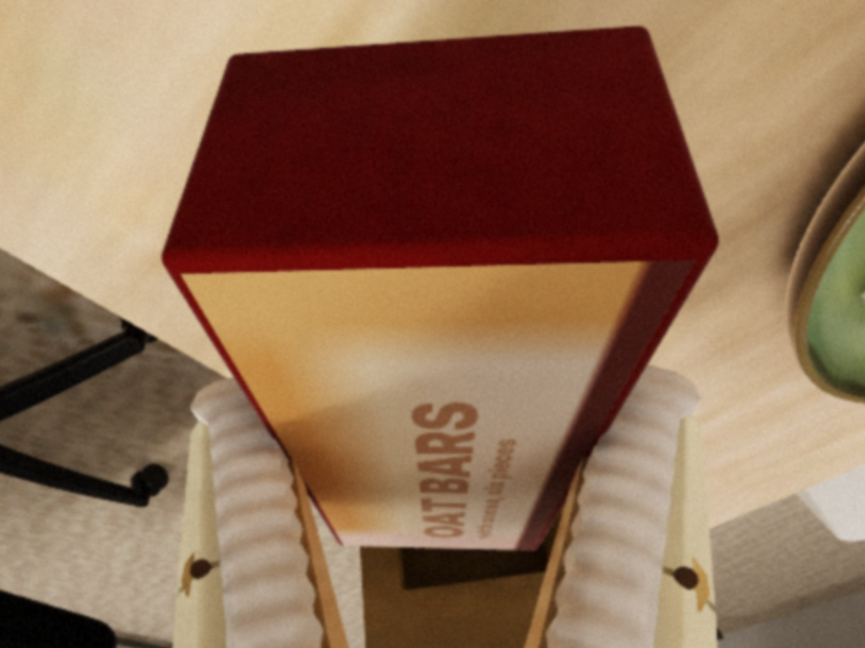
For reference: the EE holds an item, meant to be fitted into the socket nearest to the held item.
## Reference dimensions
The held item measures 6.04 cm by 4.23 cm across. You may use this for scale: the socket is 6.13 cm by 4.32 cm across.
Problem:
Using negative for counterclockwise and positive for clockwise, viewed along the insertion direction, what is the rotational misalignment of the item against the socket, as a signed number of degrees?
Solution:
+9°
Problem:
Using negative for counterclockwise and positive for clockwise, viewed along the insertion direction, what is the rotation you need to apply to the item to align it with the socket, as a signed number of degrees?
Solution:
-9°
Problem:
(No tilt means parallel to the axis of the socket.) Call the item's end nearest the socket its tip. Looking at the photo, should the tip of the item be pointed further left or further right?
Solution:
It should be pointed further right.
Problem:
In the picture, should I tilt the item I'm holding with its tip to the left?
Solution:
No
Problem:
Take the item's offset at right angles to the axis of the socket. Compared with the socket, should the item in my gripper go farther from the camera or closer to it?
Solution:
It should go farther from the camera.
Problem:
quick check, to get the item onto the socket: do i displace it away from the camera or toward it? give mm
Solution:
away from the camera, 4.5 mm
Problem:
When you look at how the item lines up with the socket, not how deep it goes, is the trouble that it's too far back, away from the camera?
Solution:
No
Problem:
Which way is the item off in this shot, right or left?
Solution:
It's off to the left.
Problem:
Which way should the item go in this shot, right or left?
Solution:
It should go right.
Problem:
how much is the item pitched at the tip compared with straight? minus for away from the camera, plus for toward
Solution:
-13°
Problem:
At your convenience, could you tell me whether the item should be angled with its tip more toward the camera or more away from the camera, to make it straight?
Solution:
Toward
